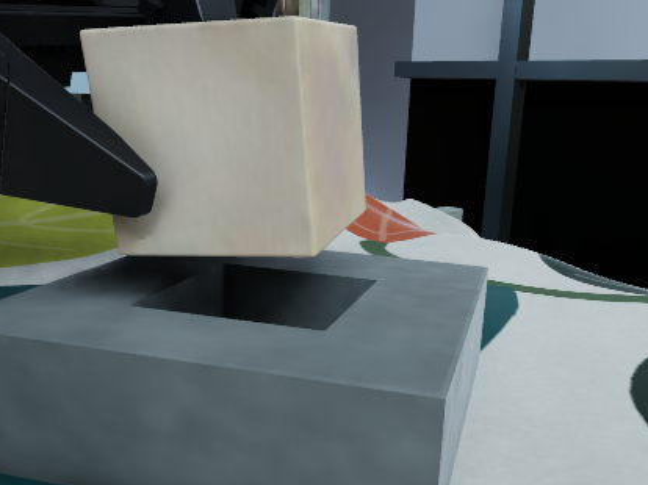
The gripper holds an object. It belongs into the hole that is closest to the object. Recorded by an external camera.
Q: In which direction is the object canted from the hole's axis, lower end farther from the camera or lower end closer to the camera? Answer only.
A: farther

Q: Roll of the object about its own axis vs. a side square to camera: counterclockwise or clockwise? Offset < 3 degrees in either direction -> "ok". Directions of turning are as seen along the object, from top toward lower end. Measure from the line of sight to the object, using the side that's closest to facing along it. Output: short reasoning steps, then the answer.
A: Across its lower end, its midline runs from (168, 231) to (345, 231)
Square to the camera, that would run from (156, 240) to (347, 223)
So it's rolled about 23° clockwise
Answer: clockwise
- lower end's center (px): (254, 231)
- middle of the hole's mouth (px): (266, 291)
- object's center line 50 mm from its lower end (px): (231, 30)
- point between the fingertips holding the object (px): (246, 175)
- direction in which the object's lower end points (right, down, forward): [0.05, 0.95, 0.32]
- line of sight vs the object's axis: 77 degrees
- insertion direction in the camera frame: [-0.06, 0.96, 0.27]
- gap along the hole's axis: 16.7 mm
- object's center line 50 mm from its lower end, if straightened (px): (255, 31)
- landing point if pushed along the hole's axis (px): (254, 292)
